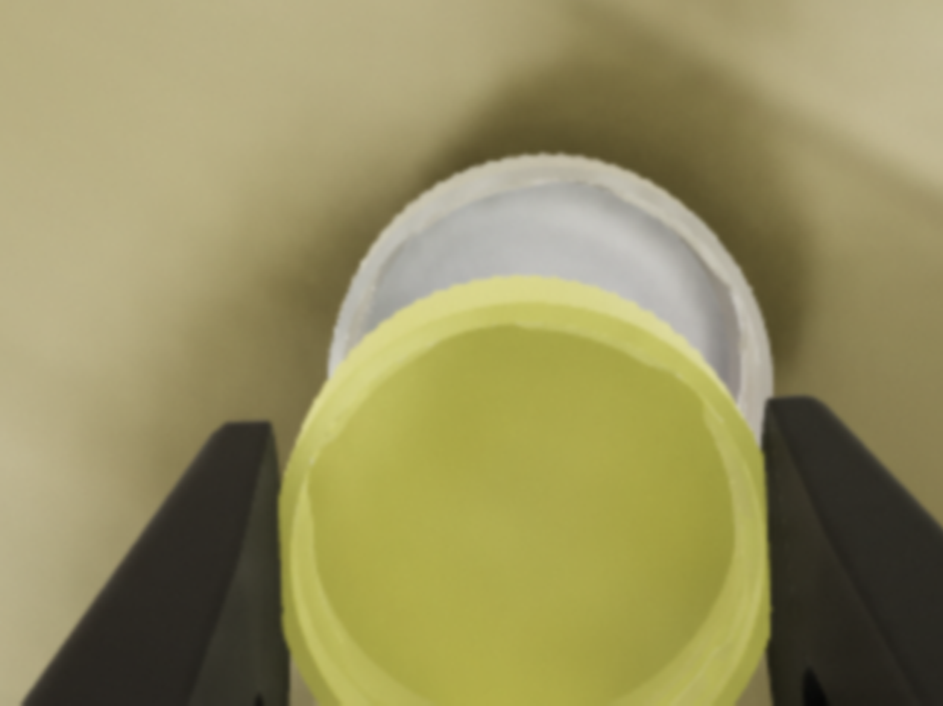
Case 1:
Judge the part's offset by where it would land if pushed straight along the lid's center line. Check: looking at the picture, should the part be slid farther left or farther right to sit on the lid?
Farther right
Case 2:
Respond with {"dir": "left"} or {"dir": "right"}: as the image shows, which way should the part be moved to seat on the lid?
{"dir": "right"}
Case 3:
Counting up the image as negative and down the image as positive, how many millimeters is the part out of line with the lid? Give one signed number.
-4 mm
